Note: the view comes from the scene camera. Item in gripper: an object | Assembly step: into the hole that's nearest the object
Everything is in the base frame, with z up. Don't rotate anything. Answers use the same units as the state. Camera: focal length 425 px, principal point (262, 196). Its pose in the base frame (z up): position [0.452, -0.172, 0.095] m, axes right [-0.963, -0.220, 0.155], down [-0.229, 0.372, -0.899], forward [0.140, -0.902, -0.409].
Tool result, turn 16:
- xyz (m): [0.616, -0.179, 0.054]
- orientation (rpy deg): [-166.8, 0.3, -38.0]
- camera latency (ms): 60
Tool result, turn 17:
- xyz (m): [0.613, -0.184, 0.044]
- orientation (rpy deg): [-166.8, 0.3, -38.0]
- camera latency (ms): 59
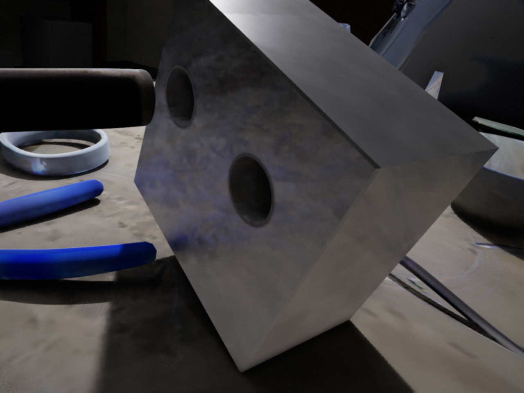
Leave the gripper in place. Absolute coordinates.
[0.613, -0.184, 0.044]

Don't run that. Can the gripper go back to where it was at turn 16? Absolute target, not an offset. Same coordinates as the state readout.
[0.616, -0.179, 0.054]

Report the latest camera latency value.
59 ms
